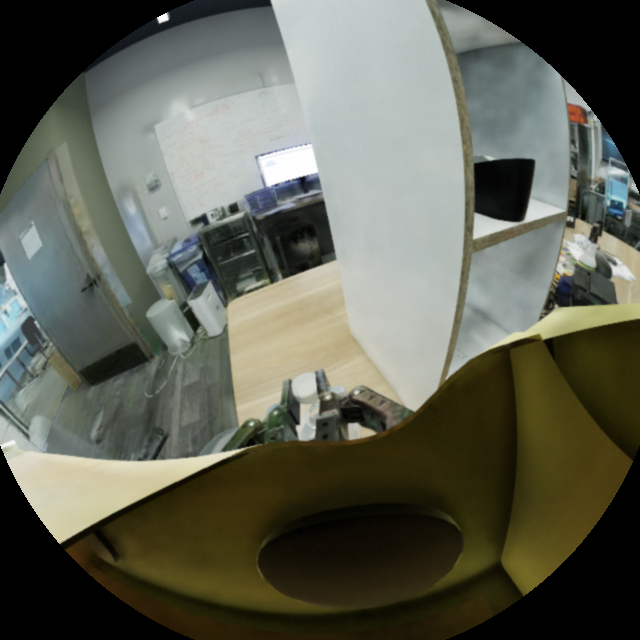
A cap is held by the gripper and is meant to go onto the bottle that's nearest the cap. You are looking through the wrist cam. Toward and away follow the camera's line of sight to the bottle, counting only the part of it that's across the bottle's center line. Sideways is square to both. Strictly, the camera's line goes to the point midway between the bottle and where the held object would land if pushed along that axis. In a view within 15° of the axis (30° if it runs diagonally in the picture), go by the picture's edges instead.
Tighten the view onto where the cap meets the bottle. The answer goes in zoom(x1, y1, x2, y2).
zoom(260, 350, 360, 450)
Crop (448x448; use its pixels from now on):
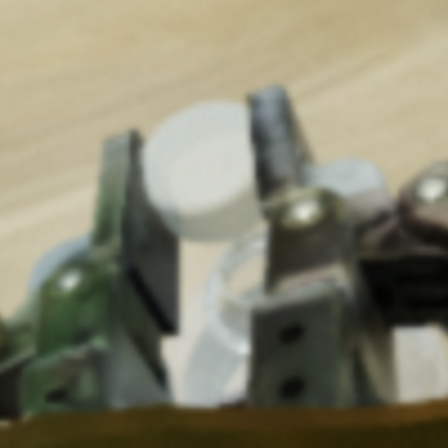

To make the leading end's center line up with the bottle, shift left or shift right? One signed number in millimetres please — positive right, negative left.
0.7

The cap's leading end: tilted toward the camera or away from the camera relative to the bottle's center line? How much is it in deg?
toward, 3°

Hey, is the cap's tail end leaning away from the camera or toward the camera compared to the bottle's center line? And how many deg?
away, 3°

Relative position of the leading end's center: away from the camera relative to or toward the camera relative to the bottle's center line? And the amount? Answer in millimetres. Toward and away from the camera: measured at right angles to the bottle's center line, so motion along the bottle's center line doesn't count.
away, 4.4 mm

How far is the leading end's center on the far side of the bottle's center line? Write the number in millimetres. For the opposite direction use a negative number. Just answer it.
4.4

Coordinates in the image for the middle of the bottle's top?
(261, 266)

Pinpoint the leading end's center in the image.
(221, 186)

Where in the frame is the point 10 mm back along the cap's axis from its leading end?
(202, 156)

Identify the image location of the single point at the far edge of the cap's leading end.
(202, 141)

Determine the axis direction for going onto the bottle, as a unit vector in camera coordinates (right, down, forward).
[0.21, 0.77, 0.61]

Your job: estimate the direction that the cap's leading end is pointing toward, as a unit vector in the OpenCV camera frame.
[0.31, 0.76, 0.57]

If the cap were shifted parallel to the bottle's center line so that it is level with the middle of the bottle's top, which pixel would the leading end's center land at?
(250, 251)

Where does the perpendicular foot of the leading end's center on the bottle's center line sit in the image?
(232, 202)

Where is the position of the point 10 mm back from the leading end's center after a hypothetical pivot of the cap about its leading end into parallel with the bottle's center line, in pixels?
(208, 156)
